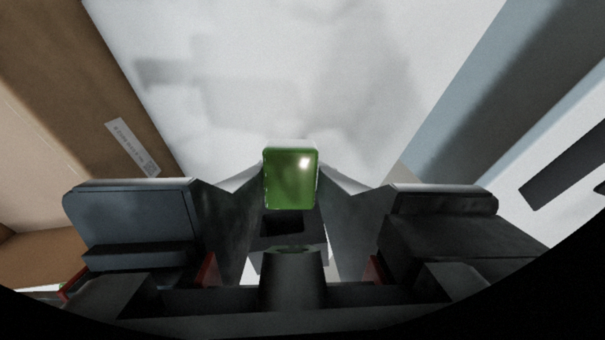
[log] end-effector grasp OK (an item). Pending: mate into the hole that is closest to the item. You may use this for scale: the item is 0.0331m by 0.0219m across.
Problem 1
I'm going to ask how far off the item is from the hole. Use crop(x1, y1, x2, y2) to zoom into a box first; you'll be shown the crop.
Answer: crop(240, 100, 400, 260)
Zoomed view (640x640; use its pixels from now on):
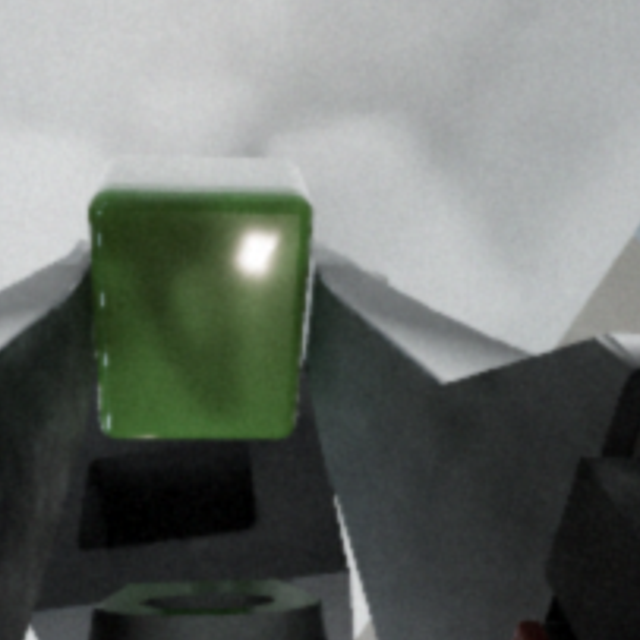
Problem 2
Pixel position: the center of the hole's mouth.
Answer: (167, 491)
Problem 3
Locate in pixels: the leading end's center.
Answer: (199, 406)
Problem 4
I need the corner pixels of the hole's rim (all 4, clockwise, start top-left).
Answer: (89, 458), (248, 438), (257, 528), (75, 552)
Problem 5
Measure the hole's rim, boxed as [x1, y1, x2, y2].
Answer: [75, 438, 257, 552]
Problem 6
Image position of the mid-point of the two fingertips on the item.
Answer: (200, 291)
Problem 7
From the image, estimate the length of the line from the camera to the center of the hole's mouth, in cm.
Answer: 15.1 cm
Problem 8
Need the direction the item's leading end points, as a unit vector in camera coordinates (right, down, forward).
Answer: [-0.04, 0.90, 0.43]
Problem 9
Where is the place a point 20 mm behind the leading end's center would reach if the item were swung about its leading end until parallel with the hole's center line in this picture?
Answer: (181, 320)
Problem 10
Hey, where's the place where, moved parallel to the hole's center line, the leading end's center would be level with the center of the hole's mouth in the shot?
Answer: (215, 485)
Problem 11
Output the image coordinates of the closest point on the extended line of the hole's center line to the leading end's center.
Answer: (146, 413)
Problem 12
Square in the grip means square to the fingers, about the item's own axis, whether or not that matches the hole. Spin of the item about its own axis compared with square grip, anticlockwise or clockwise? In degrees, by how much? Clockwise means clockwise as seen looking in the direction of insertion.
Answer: 0.6° clockwise
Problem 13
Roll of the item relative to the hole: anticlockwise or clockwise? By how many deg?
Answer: 0.6° clockwise
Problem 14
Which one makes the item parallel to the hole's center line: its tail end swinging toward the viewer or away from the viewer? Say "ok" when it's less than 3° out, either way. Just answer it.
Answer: Toward
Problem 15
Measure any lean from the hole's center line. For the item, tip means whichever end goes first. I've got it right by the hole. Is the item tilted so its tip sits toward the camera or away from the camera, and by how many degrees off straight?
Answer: Tip toward the camera, 6.2°
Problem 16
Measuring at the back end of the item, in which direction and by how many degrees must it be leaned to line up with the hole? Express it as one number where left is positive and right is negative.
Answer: +10.7°
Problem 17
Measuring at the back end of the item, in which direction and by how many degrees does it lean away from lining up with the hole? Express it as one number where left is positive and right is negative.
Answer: -10.7°
